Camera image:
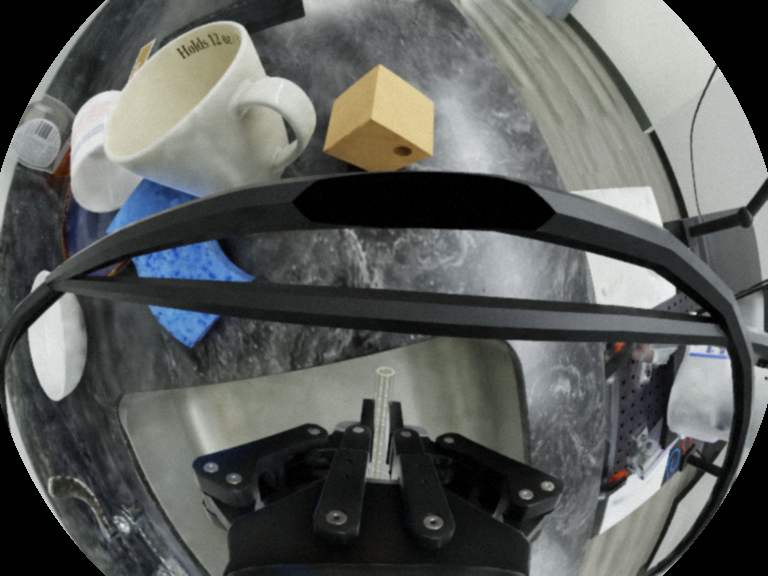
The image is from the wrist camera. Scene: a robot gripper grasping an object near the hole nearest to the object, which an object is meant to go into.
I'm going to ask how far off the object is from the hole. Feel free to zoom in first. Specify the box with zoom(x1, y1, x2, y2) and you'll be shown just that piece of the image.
zoom(260, 100, 630, 470)
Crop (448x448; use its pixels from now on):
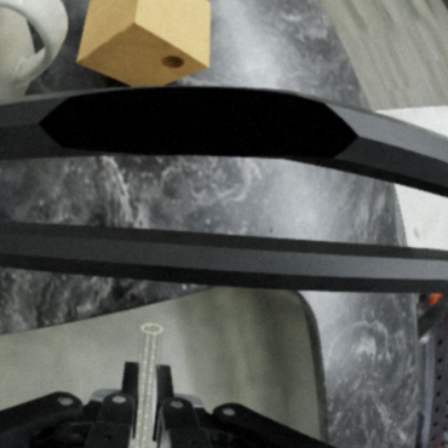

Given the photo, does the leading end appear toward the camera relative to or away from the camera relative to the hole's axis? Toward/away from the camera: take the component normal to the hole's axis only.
away

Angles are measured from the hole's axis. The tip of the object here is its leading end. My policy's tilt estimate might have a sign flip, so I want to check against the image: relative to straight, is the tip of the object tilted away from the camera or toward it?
The tip is tilted toward the camera.

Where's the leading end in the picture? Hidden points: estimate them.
(151, 328)

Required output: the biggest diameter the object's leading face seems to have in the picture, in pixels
23 px

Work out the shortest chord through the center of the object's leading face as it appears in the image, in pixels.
11 px

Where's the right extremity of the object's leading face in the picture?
(163, 329)

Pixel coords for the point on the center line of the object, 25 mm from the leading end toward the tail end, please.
(147, 373)

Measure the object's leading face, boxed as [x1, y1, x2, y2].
[140, 322, 163, 333]

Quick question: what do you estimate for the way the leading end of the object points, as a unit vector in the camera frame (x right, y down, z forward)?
[0.08, -0.98, -0.18]

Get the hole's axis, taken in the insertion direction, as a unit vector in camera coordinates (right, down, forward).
[0.08, -0.99, 0.06]

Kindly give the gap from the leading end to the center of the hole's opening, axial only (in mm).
124.8 mm

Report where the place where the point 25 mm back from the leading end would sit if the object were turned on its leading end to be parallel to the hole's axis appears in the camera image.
(147, 379)

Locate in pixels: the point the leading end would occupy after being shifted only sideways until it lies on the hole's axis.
(150, 330)

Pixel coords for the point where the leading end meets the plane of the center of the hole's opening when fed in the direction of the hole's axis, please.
(173, 66)
